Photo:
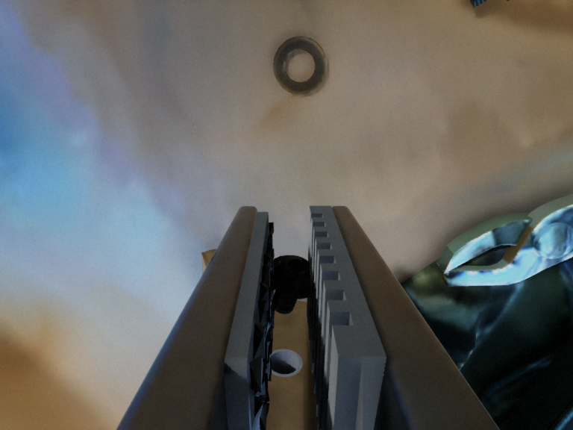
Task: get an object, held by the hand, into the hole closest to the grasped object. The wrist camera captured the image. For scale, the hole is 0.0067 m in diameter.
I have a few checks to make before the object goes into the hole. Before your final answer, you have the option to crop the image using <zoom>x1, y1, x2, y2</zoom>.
<zoom>180, 220, 390, 430</zoom>
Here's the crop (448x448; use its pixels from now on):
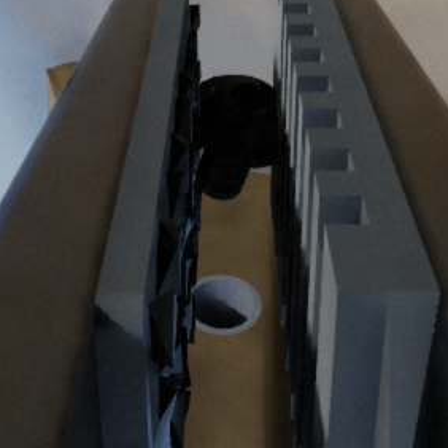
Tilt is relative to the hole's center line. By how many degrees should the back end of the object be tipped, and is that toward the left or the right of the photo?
12°, toward the left.
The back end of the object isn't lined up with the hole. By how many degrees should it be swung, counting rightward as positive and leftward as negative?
-12°
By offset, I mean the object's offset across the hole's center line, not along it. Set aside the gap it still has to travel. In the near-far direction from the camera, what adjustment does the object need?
Move it farther from the camera.
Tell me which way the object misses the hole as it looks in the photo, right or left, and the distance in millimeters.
Left, 1 millimeter
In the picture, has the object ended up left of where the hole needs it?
Yes
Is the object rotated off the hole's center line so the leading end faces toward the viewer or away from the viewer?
Away
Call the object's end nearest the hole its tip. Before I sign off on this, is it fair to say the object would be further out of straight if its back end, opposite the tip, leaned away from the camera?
No
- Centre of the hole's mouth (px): x=221, y=303
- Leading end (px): x=217, y=182
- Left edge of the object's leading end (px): x=194, y=177
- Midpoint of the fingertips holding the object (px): x=241, y=91
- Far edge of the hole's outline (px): x=222, y=280
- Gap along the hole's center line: 16 mm
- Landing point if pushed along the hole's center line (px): x=210, y=316
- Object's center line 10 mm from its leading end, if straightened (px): x=223, y=86
